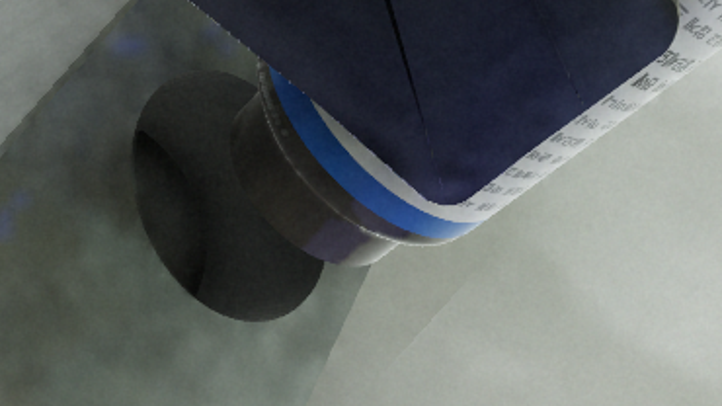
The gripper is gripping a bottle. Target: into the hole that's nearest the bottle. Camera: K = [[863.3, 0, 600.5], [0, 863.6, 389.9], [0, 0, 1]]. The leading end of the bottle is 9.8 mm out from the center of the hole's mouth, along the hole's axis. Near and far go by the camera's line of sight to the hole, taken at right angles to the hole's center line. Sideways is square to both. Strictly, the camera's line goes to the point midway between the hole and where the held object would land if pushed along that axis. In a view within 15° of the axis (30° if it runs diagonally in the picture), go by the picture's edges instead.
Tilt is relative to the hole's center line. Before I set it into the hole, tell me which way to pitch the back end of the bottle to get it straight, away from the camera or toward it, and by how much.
Away from the camera by 2°
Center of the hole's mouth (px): x=243, y=198
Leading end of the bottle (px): x=318, y=182
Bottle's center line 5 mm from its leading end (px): x=349, y=154
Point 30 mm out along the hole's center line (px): x=498, y=145
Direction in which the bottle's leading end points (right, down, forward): [-0.76, 0.40, 0.52]
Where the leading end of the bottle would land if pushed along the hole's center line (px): x=243, y=198
